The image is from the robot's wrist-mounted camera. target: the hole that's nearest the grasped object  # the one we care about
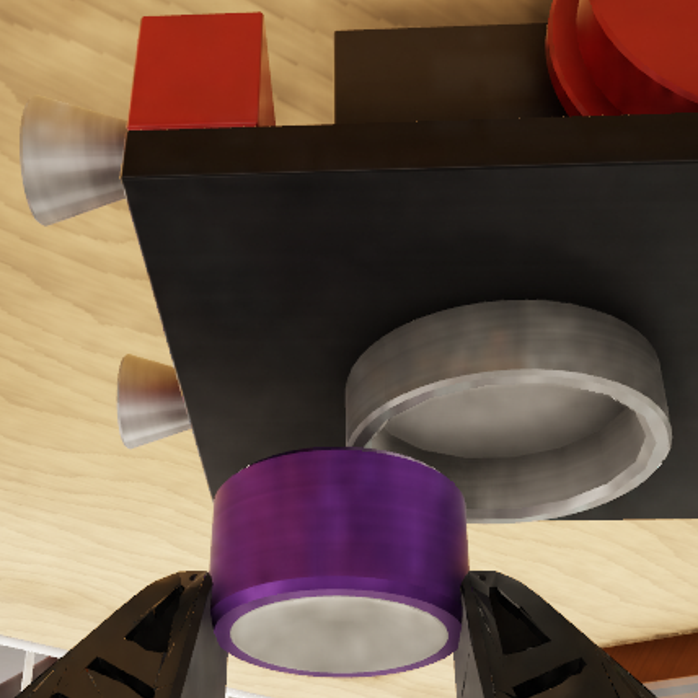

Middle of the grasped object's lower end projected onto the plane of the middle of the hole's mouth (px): (339,467)
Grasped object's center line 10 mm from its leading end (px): (338,637)
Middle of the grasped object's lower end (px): (339,503)
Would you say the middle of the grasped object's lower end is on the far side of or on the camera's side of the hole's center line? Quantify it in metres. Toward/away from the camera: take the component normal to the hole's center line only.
Far side, 0.0007 m
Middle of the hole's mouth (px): (506,457)
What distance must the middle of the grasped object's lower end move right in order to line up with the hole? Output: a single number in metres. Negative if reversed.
0.0121
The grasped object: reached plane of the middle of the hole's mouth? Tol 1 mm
No
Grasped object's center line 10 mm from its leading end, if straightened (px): (338,638)
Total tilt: 1 degree
